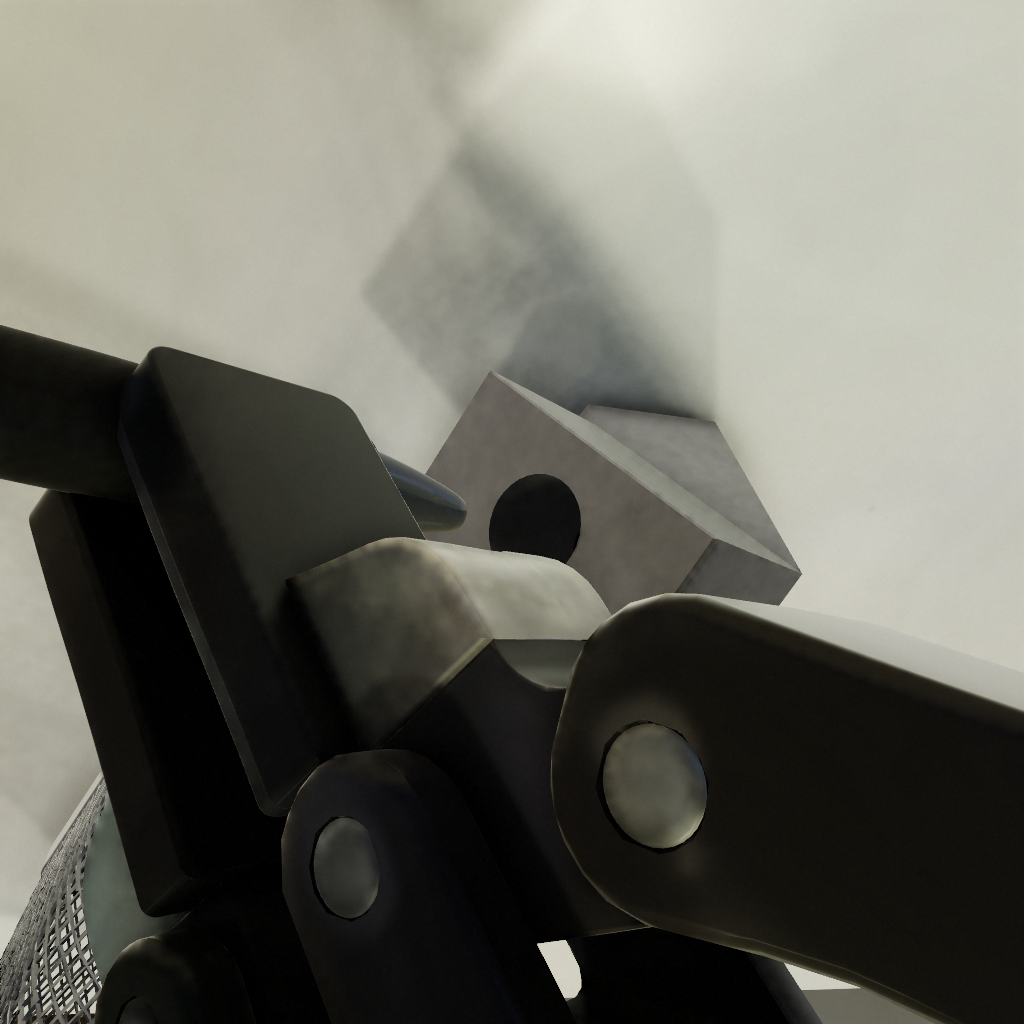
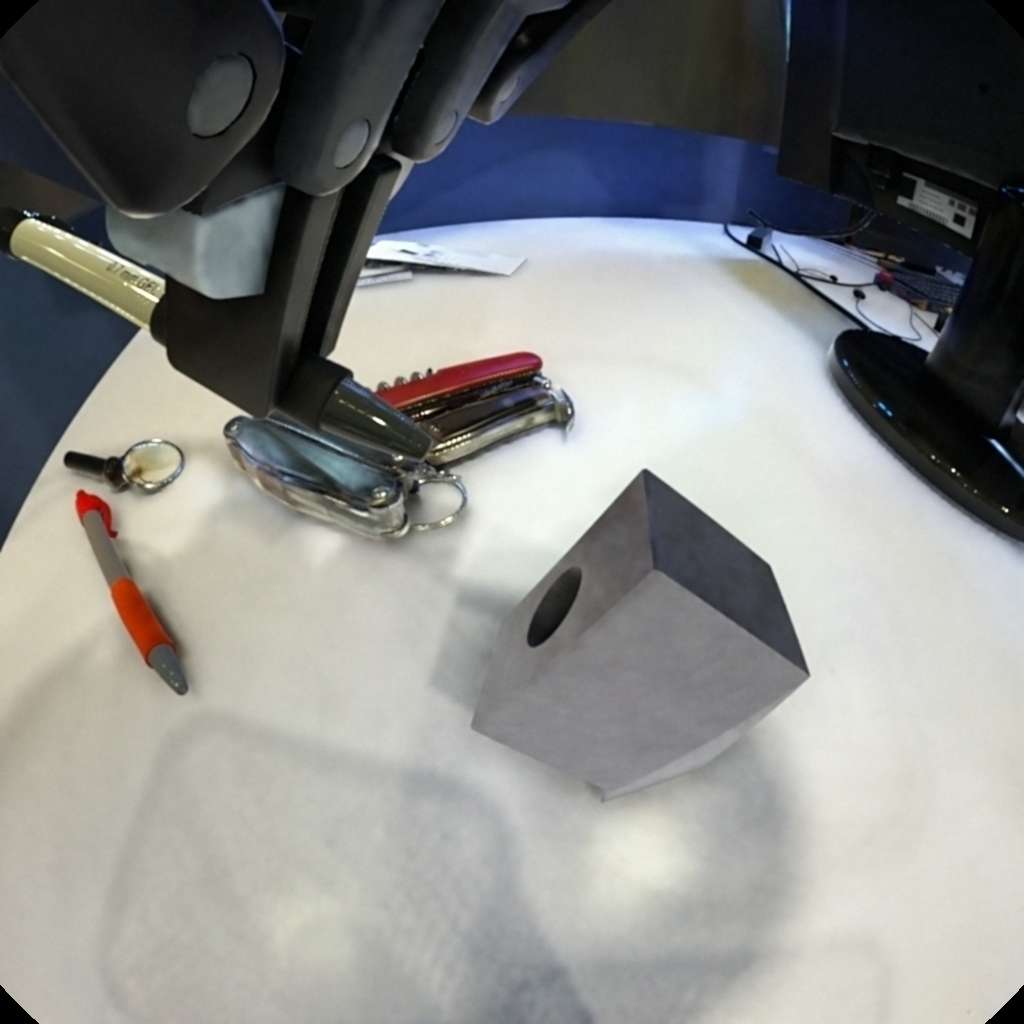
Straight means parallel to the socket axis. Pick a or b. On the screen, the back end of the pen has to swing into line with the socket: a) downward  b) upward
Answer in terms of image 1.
b
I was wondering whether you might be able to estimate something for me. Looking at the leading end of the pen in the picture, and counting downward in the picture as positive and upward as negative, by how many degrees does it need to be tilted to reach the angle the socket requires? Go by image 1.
+2°
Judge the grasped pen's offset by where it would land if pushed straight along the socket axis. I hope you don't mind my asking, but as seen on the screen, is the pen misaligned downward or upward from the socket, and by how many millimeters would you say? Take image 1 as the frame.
Downward, 1 mm
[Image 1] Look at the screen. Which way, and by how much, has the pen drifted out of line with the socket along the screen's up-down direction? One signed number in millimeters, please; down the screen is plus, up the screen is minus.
+1 mm
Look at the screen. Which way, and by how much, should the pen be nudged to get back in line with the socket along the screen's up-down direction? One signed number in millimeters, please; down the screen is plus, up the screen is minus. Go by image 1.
-1 mm
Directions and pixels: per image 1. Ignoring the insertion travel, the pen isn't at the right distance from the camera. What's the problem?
It's too close to the camera.
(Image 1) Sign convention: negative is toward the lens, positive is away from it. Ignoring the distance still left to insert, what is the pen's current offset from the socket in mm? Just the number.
-11
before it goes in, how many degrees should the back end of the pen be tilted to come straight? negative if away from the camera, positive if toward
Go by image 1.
+4°
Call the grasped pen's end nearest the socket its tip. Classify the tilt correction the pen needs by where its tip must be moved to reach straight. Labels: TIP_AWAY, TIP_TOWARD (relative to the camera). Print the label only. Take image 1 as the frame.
TIP_AWAY
